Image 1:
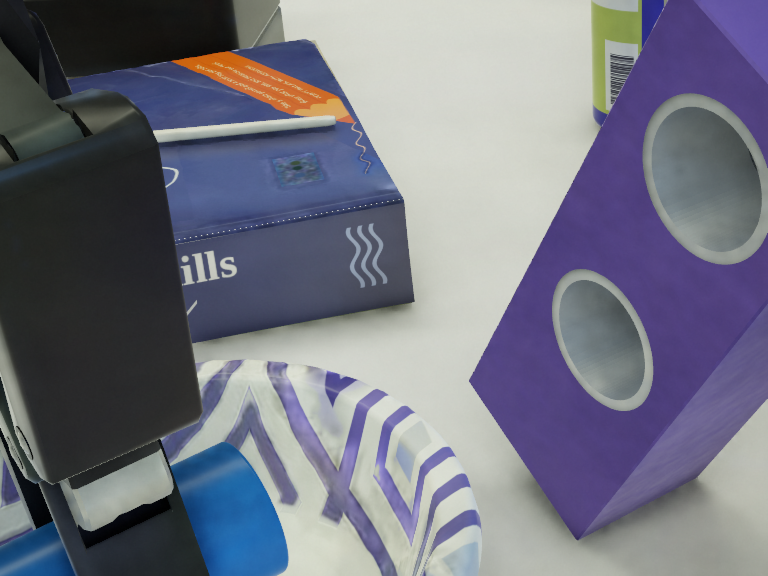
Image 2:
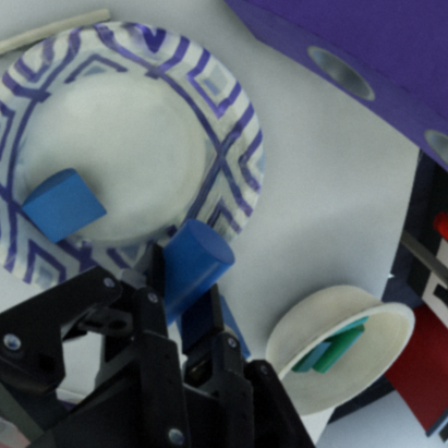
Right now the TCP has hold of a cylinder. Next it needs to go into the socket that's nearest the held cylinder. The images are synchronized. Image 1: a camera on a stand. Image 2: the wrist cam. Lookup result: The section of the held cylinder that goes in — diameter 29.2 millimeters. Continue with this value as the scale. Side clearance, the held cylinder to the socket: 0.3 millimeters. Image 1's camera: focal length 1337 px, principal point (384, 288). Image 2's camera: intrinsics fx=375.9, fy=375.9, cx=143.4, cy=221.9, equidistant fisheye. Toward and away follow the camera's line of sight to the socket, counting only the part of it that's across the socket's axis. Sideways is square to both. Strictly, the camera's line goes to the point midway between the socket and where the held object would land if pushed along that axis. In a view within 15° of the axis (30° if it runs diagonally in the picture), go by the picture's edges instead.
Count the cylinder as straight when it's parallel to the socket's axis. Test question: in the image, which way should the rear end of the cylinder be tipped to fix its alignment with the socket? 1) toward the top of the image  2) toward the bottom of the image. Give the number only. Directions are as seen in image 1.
1
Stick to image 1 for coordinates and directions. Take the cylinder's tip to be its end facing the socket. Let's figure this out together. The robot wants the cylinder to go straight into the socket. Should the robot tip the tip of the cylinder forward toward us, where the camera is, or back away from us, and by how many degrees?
Back away from us, 4 degrees.
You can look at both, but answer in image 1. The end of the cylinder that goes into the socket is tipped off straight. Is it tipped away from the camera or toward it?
toward
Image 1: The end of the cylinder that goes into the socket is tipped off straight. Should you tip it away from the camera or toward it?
away
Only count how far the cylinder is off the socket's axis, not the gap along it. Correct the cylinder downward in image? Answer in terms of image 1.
No
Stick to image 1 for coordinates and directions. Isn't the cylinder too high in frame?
No
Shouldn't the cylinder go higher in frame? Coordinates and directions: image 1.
Yes
